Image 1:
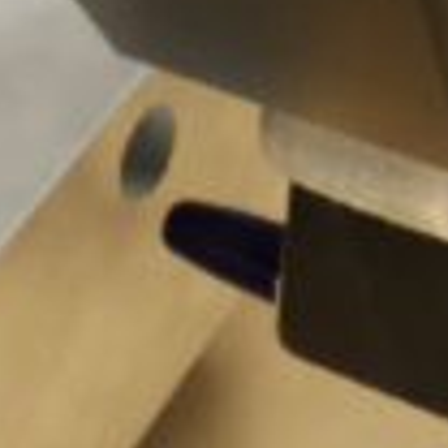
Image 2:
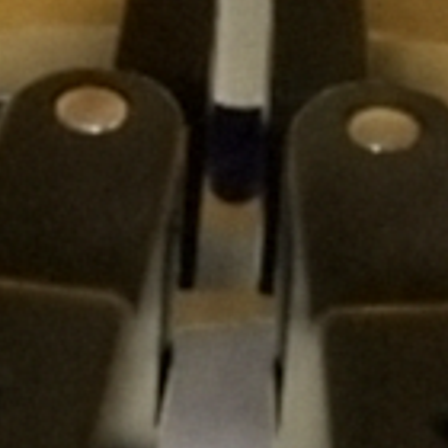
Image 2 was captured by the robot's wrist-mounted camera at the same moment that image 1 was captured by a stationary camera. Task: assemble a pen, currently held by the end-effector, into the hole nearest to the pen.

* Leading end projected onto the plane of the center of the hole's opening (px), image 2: (232, 221)
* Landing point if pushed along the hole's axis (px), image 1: (139, 208)
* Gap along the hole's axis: 3.6 mm
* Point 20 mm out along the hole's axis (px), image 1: (318, 219)
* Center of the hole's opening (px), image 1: (148, 153)
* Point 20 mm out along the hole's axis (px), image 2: (223, 106)
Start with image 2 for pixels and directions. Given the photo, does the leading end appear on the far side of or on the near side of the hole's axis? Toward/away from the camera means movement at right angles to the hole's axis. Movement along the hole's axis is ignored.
Far side
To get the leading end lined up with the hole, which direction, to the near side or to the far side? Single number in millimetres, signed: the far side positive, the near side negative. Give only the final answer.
-6.0
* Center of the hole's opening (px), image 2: (211, 257)
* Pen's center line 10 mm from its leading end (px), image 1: (251, 253)
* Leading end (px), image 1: (168, 220)
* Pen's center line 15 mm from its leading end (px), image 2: (242, 82)
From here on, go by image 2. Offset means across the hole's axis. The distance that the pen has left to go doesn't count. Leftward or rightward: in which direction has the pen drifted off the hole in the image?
Rightward
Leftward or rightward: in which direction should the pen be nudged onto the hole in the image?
Leftward
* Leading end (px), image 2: (234, 196)
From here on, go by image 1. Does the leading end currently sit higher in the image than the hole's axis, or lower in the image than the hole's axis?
Lower
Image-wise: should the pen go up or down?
Up
